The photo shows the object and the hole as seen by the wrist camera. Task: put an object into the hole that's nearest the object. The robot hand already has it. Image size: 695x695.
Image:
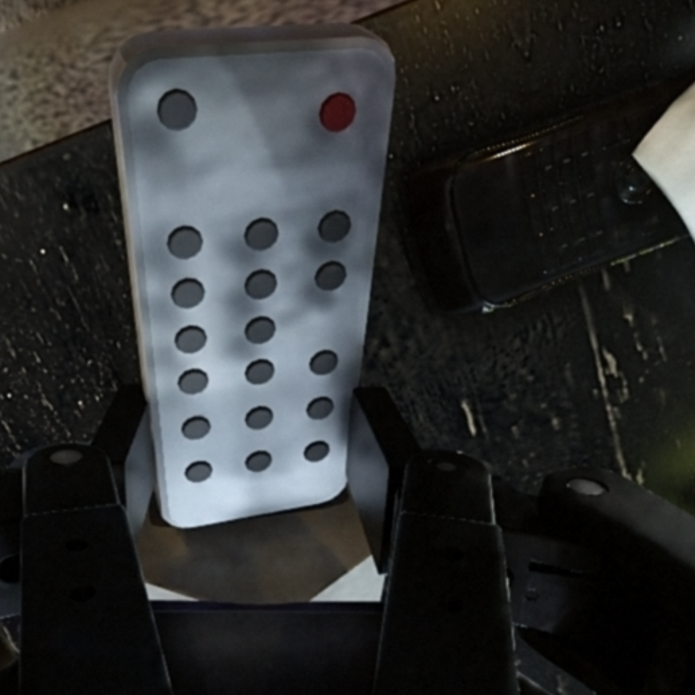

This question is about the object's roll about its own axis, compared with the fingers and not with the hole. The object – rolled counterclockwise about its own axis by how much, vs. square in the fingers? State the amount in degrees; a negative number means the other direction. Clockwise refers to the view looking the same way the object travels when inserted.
14
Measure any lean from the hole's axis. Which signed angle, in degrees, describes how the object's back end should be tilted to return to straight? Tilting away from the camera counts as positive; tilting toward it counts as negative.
-2°
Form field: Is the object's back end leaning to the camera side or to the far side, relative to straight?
The back end leans 2° to the far side.
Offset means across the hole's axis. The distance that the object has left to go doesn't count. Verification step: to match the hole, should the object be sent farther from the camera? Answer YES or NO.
YES
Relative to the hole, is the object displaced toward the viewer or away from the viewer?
Toward the viewer
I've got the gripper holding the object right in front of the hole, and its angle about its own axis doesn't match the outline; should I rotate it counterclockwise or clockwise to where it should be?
Rotate it 5° clockwise.
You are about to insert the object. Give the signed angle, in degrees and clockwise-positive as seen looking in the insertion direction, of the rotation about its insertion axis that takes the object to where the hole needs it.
+5°
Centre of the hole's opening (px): [249, 498]
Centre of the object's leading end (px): [252, 503]
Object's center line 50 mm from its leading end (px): [253, 320]
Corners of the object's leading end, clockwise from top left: [168, 503], [323, 475], [336, 503], [174, 533]
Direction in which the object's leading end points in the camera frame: [-0.01, 0.79, 0.62]
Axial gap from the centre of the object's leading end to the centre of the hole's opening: 15.0 mm
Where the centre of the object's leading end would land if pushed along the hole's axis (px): [252, 543]
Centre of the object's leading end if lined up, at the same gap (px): [248, 457]
